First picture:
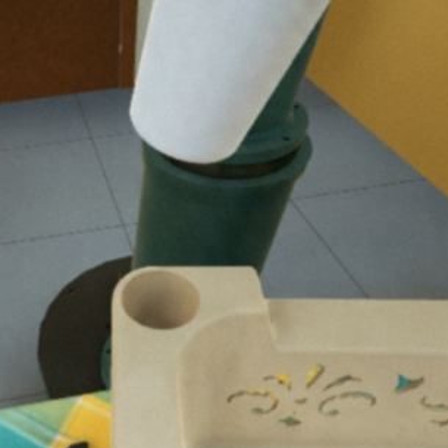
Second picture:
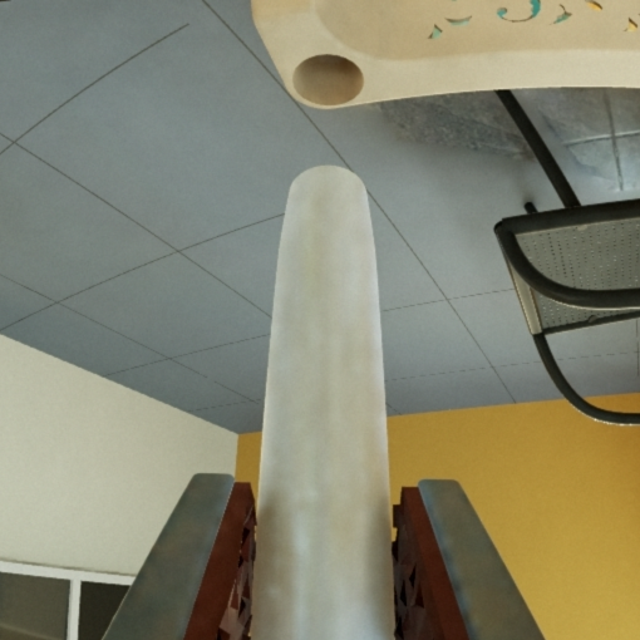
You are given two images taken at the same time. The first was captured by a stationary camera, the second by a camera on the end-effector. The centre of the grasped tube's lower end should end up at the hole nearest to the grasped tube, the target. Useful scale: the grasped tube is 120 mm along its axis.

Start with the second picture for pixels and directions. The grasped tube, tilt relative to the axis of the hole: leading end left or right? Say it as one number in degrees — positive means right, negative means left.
-1
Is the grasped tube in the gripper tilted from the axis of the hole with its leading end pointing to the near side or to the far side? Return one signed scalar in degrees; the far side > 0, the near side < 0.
15
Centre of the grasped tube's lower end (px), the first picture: (183, 126)
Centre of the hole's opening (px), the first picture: (160, 298)
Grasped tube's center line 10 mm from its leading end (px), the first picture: (219, 41)
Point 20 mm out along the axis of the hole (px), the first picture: (173, 217)
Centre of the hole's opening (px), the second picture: (327, 80)
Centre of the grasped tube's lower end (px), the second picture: (327, 195)
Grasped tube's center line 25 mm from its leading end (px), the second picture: (326, 282)
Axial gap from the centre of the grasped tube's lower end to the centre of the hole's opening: 35.6 mm
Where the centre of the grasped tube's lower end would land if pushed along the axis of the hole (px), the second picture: (335, 81)
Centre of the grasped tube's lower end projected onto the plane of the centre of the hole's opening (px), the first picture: (156, 304)
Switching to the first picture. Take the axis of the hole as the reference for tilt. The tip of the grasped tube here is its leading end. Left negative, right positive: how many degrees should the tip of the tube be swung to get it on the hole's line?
14°
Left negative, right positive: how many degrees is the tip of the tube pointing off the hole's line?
-14°
